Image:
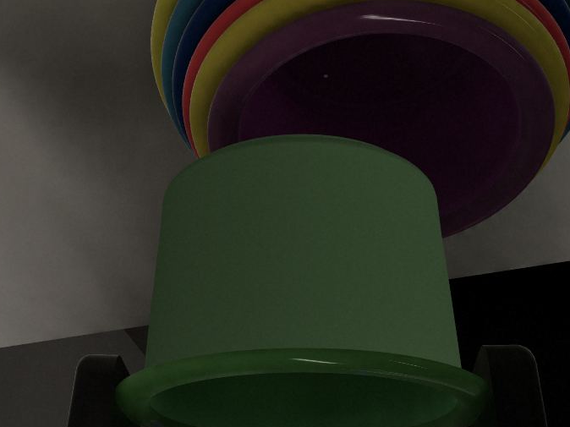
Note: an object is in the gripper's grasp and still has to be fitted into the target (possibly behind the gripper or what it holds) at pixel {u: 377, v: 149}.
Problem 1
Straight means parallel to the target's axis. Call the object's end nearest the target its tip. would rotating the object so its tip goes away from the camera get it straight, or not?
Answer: yes

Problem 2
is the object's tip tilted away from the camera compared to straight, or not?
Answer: no
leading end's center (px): (298, 194)
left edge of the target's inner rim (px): (234, 154)
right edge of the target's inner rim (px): (525, 143)
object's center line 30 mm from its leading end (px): (301, 372)
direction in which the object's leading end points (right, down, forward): [0.02, -0.89, 0.46]
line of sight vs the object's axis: 63°
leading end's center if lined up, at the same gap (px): (381, 192)
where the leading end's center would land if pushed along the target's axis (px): (298, 151)
